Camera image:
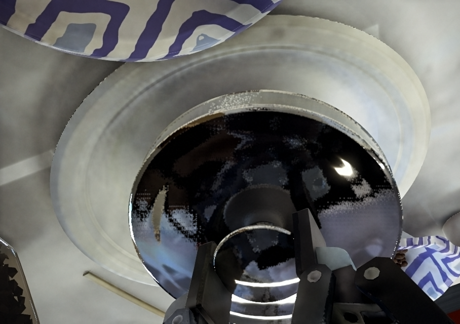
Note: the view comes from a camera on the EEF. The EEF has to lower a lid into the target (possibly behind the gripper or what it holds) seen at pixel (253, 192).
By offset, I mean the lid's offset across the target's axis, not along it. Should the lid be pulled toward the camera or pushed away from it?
pushed
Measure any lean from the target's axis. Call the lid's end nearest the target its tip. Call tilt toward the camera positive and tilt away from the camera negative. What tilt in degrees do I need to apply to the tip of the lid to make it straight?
+19.7°
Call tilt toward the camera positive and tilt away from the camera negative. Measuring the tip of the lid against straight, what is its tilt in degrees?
-19.7°
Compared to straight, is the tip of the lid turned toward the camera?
No
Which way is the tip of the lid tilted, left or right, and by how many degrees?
Right, 11.8 degrees
